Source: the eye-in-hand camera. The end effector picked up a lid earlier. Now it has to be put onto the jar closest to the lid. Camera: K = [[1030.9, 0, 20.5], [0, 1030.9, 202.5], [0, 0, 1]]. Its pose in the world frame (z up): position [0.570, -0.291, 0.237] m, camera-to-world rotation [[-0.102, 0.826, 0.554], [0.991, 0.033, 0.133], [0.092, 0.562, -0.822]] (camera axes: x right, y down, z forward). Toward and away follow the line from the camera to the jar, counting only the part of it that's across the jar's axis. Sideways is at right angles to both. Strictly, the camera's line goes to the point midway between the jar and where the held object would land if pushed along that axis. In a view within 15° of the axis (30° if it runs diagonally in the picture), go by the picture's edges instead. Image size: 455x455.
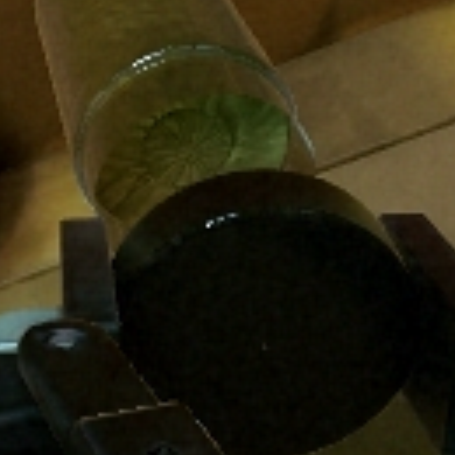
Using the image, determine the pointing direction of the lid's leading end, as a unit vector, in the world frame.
[0.10, 0.12, -0.99]
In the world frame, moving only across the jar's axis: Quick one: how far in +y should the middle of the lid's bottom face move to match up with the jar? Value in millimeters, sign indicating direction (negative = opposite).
0
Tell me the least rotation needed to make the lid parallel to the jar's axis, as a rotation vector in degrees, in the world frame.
[-7, 6, 0]
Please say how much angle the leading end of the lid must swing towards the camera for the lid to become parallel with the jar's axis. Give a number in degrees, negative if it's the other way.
8.6
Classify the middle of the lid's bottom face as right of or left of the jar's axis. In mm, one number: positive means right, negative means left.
0
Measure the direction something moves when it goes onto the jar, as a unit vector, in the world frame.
[0.00, 0.00, -1.00]
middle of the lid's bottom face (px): [249, 299]
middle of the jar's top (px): [188, 154]
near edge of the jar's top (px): [154, 75]
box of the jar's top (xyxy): [91, 66, 287, 234]
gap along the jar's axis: 43 mm
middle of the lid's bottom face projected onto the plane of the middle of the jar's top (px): [187, 154]
